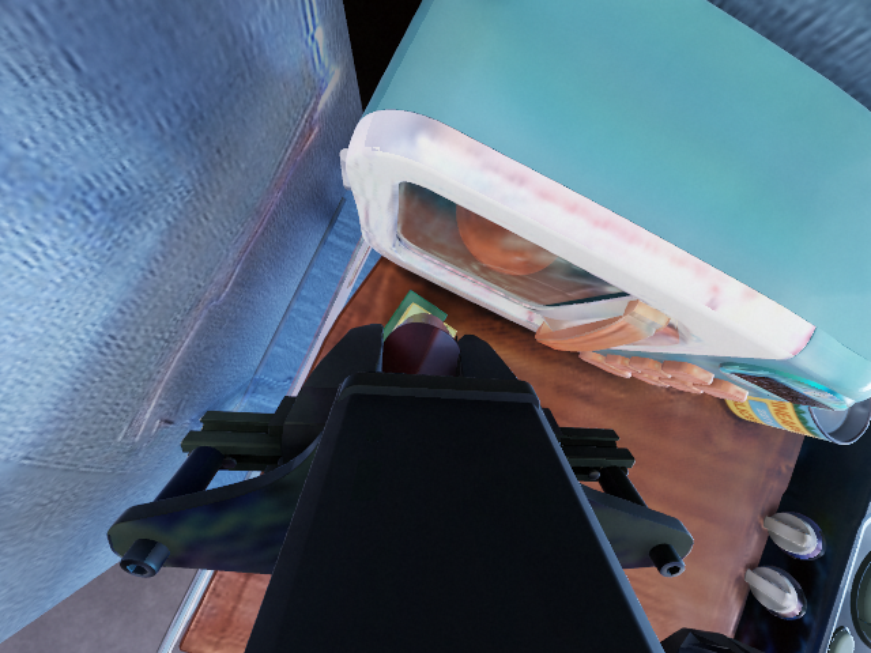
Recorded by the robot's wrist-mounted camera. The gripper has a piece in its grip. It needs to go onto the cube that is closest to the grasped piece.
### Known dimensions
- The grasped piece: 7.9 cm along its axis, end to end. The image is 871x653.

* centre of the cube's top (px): [421, 338]
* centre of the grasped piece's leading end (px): [423, 338]
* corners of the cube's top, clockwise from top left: [413, 301], [458, 331], [430, 376], [383, 346]
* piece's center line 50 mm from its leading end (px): [421, 354]
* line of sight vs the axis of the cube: 7 degrees
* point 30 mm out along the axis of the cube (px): [429, 340]
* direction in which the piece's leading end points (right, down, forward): [-0.02, -0.08, 1.00]
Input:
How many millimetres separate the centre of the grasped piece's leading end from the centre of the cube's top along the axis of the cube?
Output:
Can't tell exactly from nearly end-on: probably 0 to 18 mm. A side view would settle it.
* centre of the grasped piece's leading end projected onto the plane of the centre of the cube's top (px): [421, 338]
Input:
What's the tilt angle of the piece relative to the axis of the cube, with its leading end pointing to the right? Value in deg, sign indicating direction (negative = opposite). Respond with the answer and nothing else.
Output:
8
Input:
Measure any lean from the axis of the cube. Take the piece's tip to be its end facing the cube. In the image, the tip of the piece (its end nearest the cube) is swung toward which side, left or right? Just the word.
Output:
right
